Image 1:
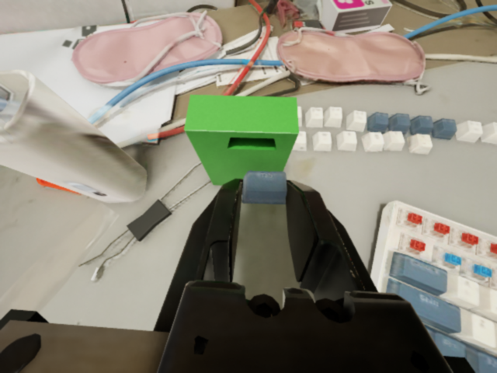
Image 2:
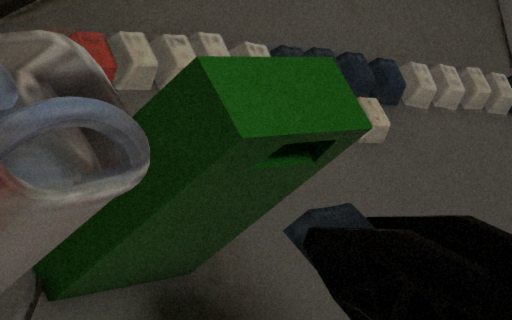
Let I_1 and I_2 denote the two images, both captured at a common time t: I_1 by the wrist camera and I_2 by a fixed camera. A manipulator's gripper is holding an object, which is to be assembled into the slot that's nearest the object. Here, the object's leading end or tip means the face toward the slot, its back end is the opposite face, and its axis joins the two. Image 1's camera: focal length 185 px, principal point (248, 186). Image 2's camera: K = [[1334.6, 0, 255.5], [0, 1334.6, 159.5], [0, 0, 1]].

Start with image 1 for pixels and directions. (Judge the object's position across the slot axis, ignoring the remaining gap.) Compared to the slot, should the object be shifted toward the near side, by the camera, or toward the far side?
Toward the near side, 10 mm.

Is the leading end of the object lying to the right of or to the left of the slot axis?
Right

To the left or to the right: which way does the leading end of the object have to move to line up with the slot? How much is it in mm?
Left, 9 mm

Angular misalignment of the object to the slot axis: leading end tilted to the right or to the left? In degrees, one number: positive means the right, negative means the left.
-1.1

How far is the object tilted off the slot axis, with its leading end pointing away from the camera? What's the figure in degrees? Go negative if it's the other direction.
11.8

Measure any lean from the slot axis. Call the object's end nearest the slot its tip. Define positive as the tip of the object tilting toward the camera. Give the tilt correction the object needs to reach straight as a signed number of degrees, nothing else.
11.8
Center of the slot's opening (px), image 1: (252, 144)
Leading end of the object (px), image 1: (265, 174)
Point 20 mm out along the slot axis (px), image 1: (250, 175)
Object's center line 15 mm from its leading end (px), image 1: (266, 195)
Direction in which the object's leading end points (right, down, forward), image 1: [0.03, -0.85, 0.53]
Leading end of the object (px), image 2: (319, 214)
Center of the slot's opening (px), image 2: (297, 153)
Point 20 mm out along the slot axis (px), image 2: (332, 215)
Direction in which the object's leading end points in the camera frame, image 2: [-0.59, -0.71, 0.38]
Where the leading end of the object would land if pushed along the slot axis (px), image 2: (294, 169)
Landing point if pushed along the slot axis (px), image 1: (265, 152)
